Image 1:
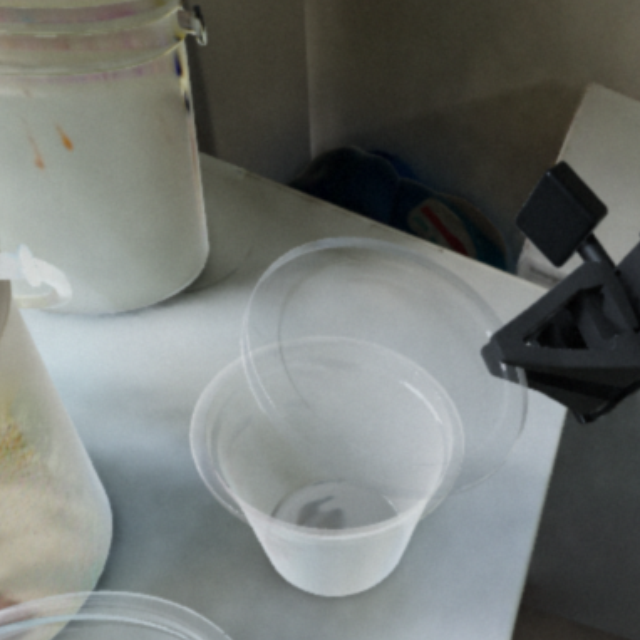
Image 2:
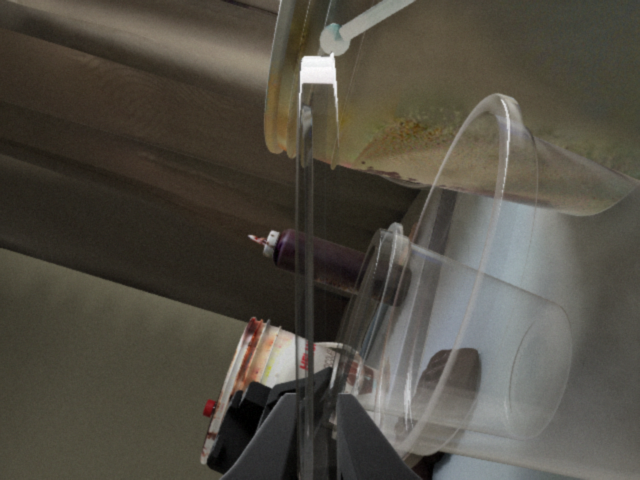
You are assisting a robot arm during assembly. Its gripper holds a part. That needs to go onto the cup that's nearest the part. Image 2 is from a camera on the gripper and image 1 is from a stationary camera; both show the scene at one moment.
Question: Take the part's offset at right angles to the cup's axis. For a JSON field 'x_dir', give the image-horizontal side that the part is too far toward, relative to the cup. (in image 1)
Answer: right
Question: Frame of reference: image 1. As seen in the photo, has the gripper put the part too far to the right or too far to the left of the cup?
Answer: It has put it too far to the right.
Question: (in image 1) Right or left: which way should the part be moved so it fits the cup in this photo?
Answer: left
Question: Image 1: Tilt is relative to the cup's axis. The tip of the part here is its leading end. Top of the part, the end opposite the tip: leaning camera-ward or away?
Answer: Camera-ward
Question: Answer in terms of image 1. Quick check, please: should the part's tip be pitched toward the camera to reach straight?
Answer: Yes
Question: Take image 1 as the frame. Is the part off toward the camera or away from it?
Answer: away
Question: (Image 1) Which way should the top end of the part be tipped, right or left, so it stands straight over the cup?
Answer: It should be tipped left.
